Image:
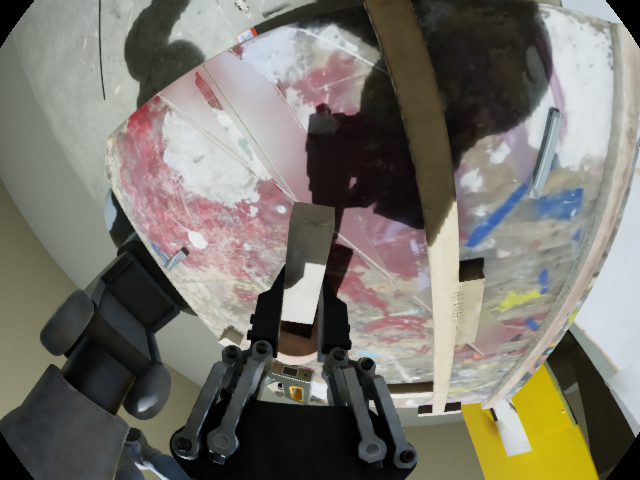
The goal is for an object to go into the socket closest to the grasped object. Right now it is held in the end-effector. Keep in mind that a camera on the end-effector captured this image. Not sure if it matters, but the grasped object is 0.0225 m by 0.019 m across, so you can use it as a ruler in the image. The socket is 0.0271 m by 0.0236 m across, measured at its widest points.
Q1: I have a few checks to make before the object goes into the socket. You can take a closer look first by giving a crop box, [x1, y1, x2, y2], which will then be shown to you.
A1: [200, 190, 360, 350]
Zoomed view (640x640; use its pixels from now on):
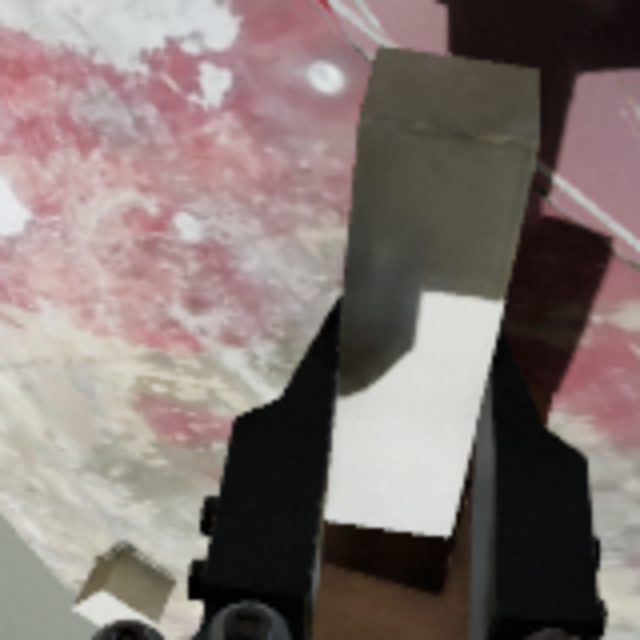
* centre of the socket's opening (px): (386, 517)
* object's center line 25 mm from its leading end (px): (406, 397)
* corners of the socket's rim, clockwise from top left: (335, 441), (472, 481), (440, 596), (296, 553)
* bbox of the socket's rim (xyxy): [296, 441, 472, 596]
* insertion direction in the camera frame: [-0.13, 0.60, 0.79]
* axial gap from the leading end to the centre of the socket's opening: 4 mm
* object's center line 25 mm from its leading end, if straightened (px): (402, 432)
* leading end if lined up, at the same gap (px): (387, 510)
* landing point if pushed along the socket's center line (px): (391, 495)
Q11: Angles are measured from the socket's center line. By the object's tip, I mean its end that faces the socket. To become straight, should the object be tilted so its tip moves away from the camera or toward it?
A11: It should be tilted so its tip moves away from the camera.
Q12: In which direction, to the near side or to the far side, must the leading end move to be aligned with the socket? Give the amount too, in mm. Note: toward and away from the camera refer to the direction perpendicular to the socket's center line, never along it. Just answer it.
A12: 4 mm to the near side
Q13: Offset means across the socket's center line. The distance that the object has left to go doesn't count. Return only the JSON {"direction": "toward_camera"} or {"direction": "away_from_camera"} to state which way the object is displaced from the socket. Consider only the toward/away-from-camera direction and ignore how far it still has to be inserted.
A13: {"direction": "away_from_camera"}
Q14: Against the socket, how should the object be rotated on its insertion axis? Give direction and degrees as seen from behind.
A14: Clockwise 9°
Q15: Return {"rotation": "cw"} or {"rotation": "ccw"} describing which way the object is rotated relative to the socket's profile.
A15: {"rotation": "ccw"}
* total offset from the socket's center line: 4 mm
